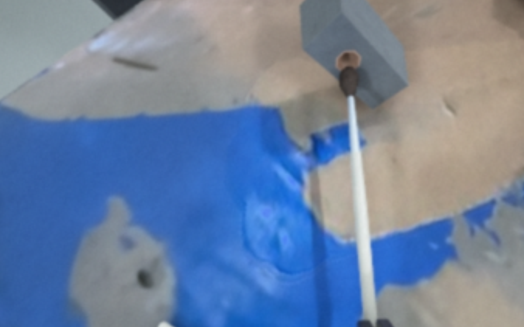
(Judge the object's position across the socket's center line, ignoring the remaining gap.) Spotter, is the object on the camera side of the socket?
No

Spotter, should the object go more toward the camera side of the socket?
Yes
